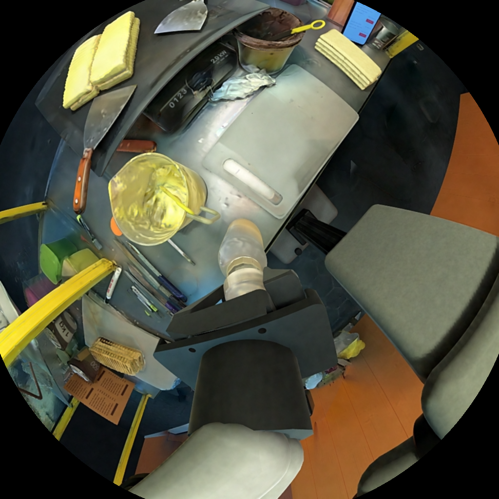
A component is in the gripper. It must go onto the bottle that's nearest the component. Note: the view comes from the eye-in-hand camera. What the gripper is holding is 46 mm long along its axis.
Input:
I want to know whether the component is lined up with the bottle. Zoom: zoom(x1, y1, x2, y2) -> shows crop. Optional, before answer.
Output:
zoom(200, 230, 300, 330)
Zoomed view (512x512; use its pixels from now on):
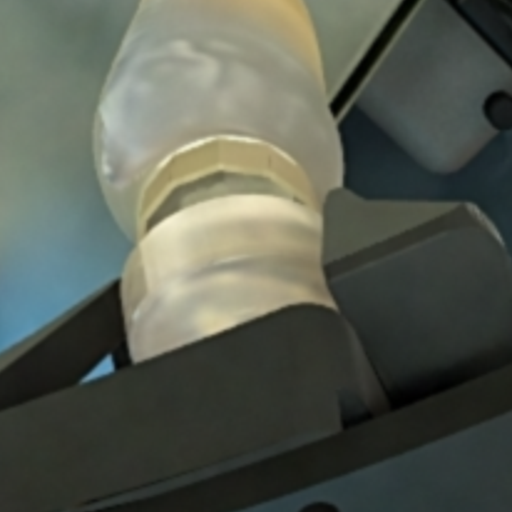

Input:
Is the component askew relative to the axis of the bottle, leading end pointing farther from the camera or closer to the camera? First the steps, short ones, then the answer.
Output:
If it were straight, the component would be seen about 28° from end-on
It's seen about 48° from end-on
Its rear end leans 48 - 28 = 20° farther from the camera, so its leading end points closer to the camera
Answer: Closer

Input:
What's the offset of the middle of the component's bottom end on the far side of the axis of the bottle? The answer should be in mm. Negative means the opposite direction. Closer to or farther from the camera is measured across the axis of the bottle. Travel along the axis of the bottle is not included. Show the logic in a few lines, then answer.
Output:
Leading end at (233, 274), bottle at (230, 255)
Gap along the axis ≈ 8.0 mm
Pushed straight on, it lands at (232, 255)
Its miss has a component of 0.2 px farther from the camera
Scale that way ≈ 4.46 px/mm
Offset = 0.2 / 4.46 = 0.0 mm
Answer: 0.0

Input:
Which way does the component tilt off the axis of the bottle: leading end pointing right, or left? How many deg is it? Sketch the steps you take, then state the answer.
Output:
Leading end at (233, 274)
10 mm back along its center line: (239, 314)
If it were straight, that would be at (233, 300)
The difference has a component of 5.6 px right
At about 5.45 px/mm, that's 5.6 / 5.45 = 1.0 mm
Its rear end leans asin(1.0 / 10) = 6° that way, so its leading end points left
Answer: 6 degrees left
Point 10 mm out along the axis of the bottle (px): (231, 279)
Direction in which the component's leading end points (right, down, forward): [-0.13, -0.60, 0.79]
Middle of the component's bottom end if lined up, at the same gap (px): (231, 274)
